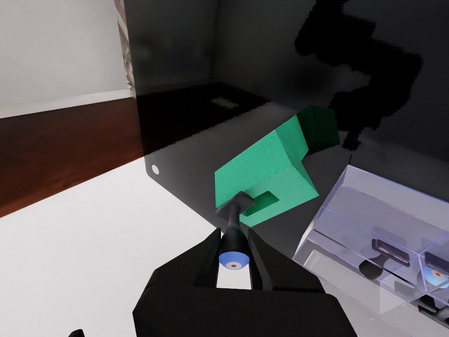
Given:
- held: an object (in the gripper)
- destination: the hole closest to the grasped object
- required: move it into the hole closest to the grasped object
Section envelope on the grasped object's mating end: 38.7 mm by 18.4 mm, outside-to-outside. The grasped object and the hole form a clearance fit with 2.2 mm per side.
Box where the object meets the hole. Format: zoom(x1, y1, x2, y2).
zoom(140, 130, 310, 300)
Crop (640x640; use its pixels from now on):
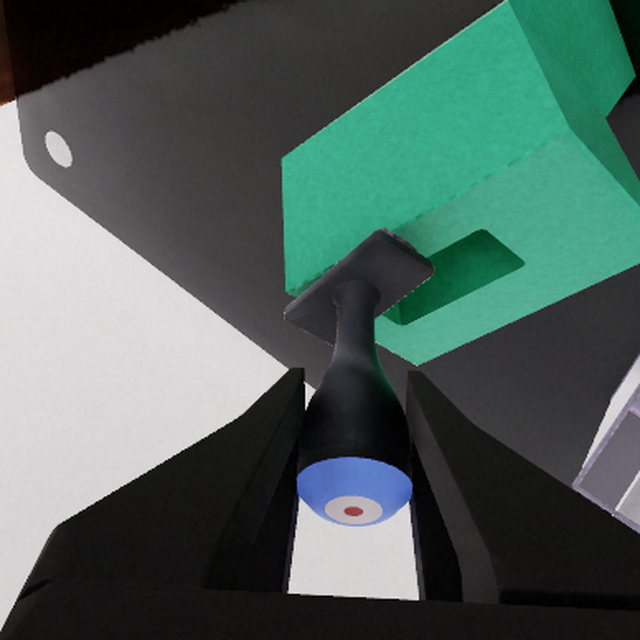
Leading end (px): (356, 271)
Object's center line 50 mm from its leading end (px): (354, 457)
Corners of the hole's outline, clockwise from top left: (352, 297), (483, 227), (527, 264), (401, 327)
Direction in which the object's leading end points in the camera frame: [0.06, -0.59, 0.80]
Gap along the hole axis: 3.9 mm
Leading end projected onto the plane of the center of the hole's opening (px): (355, 259)

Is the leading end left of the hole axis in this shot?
Yes

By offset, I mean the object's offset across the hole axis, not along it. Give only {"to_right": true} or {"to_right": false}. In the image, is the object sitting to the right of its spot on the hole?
{"to_right": false}

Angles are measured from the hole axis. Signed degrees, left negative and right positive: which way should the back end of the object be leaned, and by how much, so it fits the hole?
+5°

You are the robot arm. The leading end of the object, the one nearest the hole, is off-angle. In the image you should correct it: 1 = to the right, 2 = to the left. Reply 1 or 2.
2

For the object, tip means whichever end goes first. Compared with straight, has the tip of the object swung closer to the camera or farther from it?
farther

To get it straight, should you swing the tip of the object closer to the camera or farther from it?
closer

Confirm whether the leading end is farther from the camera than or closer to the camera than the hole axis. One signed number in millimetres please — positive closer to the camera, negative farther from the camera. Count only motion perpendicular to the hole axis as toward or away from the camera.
+16.1

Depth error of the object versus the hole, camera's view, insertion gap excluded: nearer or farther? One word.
nearer

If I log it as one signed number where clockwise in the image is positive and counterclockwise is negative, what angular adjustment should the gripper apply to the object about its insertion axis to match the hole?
11°

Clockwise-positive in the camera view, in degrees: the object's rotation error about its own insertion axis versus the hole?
-11°
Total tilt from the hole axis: 10°
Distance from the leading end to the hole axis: 26.5 mm
